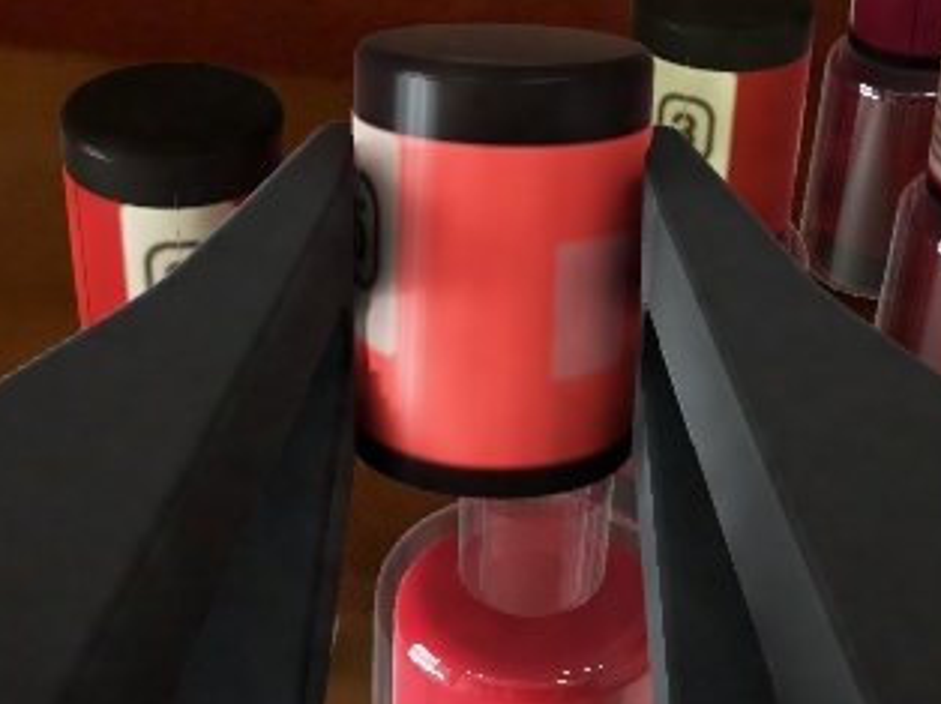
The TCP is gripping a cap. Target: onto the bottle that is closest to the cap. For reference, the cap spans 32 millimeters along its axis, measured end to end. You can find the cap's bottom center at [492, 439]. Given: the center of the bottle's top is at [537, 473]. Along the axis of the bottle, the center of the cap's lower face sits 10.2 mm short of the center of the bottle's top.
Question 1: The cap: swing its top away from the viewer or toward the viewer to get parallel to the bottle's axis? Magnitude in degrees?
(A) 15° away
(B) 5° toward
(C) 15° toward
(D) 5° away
C

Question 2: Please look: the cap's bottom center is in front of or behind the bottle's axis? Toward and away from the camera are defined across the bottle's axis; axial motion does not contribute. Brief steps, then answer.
Bottom at [492, 439], bottle at [537, 473]
Gap along the axis ≈ 10.2 mm
Pushed straight on, it lands at [488, 532]
Its miss has a component of 61.2 px toward the viewer
Scale that way ≈ 7.66 px/mm
Offset = 61.2 / 7.66 = 8.0 mm
=> in front
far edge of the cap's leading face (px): [497, 388]
